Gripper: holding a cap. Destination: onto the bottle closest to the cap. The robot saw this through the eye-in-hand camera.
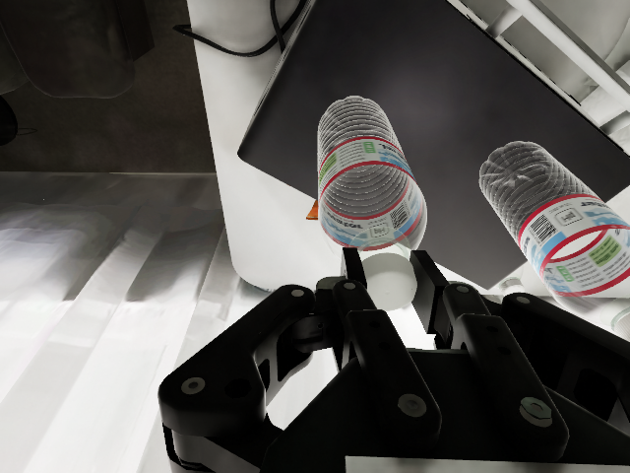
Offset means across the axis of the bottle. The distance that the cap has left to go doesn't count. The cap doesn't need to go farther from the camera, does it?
Yes, it does.
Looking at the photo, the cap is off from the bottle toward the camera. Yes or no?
Yes
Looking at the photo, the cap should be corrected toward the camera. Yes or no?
No
